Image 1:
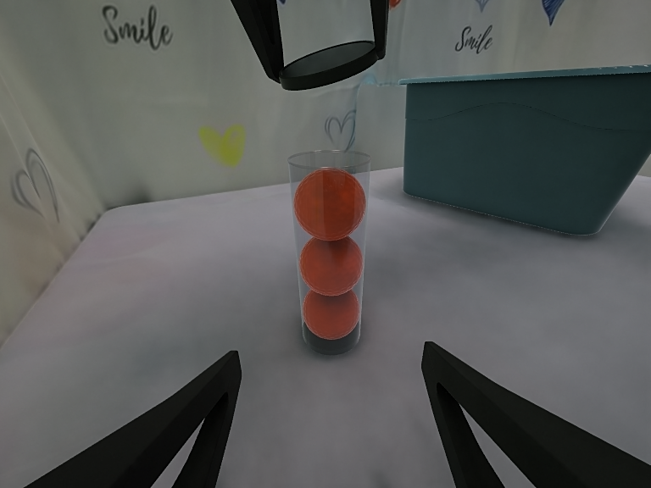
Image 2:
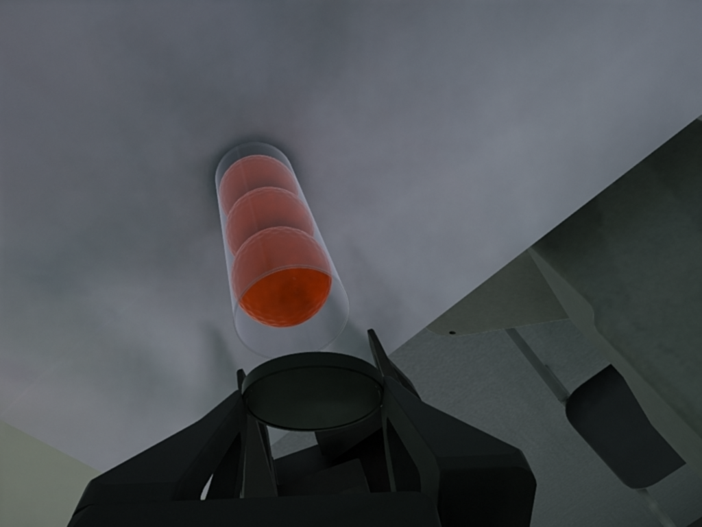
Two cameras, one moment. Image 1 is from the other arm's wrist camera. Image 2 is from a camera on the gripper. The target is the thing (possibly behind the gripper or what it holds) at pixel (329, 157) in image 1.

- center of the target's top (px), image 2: (293, 316)
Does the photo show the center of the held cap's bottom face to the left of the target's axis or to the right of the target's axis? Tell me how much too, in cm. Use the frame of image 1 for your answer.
right, 0.01 cm
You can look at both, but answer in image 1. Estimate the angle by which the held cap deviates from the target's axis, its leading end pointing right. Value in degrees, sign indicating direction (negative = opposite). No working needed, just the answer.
13.1
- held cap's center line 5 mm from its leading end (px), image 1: (325, 58)
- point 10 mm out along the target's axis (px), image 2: (297, 332)
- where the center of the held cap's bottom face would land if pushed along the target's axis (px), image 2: (293, 316)
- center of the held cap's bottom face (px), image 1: (328, 70)
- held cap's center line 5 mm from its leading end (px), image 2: (314, 402)
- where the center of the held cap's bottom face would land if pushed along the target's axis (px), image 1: (329, 157)
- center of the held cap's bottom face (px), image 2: (313, 388)
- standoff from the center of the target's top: 4.03 cm
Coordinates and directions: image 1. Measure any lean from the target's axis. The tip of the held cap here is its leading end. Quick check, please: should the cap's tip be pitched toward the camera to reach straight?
Yes
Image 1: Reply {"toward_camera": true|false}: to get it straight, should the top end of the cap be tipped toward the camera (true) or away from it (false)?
{"toward_camera": false}
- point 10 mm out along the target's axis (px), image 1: (329, 137)
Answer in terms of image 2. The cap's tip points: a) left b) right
b
